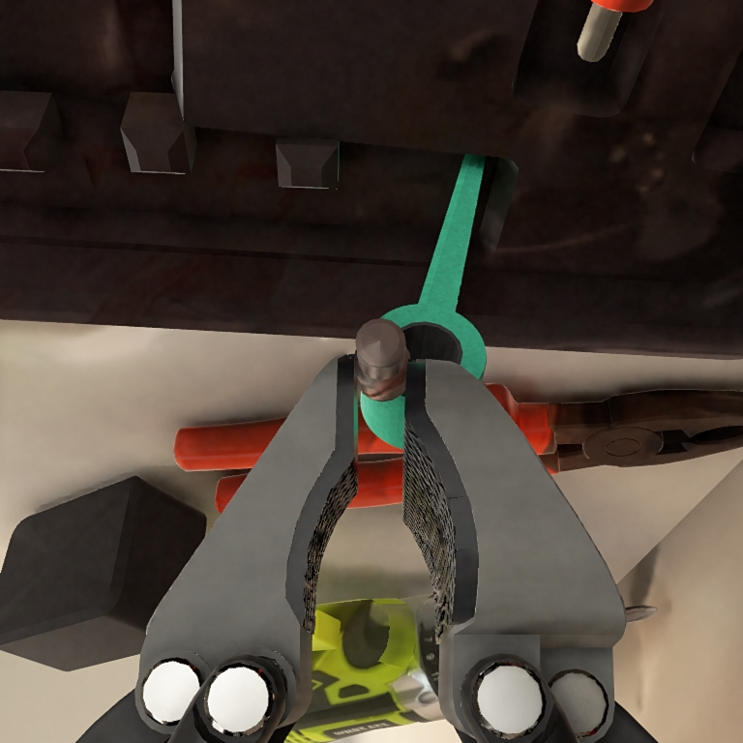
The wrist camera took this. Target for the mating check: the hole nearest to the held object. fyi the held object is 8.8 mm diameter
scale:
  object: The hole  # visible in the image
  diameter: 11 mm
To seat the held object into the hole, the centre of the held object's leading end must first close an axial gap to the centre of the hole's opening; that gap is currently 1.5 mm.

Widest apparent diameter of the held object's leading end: 55 px
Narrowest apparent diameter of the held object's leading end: 52 px
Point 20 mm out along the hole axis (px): (438, 270)
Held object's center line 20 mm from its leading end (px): (380, 341)
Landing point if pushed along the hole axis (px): (382, 381)
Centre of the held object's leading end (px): (382, 376)
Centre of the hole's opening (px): (425, 350)
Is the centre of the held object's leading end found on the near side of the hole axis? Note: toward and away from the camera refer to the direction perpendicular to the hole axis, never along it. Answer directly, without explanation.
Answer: Yes
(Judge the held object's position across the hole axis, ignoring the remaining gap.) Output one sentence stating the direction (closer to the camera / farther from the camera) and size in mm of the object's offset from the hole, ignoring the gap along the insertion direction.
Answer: The object is 7.6 mm closer to the camera.
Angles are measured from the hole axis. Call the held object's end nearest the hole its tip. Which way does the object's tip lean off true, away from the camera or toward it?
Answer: Away
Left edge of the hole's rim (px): (392, 346)
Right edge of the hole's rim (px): (458, 354)
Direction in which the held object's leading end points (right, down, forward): [0.03, 0.25, 0.97]
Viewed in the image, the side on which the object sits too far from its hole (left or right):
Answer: Left
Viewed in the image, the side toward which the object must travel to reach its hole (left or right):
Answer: Right
